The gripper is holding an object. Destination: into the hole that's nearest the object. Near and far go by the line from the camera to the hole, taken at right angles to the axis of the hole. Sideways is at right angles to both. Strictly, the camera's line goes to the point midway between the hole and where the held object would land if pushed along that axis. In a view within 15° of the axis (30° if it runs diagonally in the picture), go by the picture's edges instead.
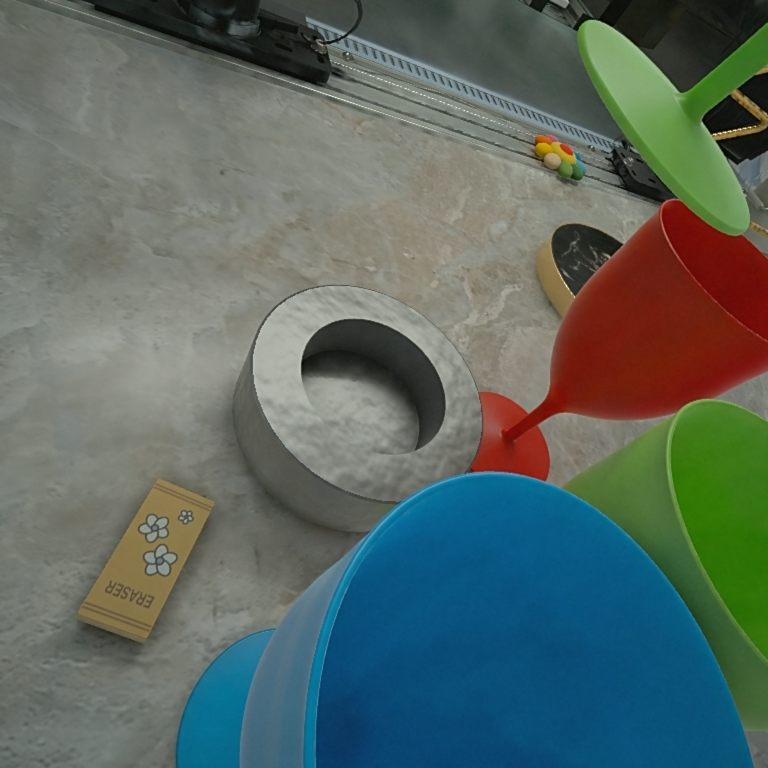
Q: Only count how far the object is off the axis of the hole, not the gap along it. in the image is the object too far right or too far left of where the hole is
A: too far right
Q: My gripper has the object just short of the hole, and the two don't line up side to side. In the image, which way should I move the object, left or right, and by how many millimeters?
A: Left, 19 mm
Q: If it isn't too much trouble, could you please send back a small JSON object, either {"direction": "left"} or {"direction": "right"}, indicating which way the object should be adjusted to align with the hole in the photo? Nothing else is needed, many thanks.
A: {"direction": "left"}
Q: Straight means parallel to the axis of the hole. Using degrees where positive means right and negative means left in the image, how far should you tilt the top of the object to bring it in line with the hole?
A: -9°
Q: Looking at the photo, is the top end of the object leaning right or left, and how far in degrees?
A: Right, 9°
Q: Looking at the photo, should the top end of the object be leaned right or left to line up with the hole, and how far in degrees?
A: Left, 9°
